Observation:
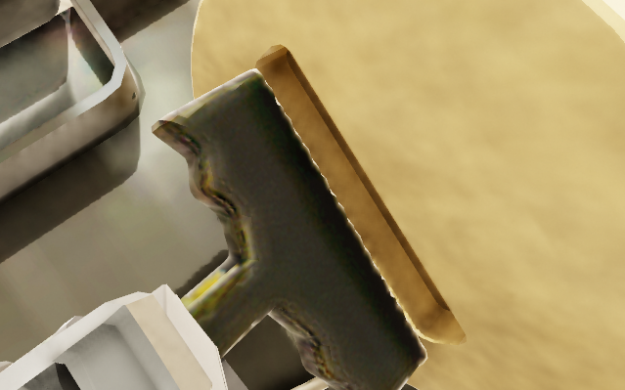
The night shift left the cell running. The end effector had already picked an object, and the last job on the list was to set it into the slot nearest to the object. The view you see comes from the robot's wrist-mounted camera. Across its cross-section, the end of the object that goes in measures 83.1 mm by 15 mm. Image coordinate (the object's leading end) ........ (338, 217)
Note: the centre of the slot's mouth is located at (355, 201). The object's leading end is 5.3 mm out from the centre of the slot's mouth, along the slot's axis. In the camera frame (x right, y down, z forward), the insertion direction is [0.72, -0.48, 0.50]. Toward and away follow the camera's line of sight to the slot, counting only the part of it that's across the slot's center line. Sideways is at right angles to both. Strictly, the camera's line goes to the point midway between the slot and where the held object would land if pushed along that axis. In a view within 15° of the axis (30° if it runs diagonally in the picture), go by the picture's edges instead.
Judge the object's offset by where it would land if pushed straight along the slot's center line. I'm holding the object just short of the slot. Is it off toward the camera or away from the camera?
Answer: It's off away from the camera.
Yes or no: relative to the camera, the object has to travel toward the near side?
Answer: Yes
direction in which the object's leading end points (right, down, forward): [0.74, -0.53, 0.43]
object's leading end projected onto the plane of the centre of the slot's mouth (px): (351, 206)
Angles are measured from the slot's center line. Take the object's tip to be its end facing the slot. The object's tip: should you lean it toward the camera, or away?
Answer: away
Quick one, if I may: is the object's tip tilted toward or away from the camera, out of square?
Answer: Toward
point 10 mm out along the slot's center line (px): (329, 222)
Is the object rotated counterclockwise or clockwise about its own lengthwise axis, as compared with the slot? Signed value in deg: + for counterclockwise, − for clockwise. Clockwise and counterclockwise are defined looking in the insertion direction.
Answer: -6
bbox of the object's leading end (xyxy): [239, 62, 436, 355]
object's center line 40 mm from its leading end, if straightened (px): (212, 322)
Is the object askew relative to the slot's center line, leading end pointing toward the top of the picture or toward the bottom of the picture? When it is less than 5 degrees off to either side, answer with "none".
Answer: none
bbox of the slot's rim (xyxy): [249, 36, 473, 347]
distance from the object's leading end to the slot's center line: 2.7 mm
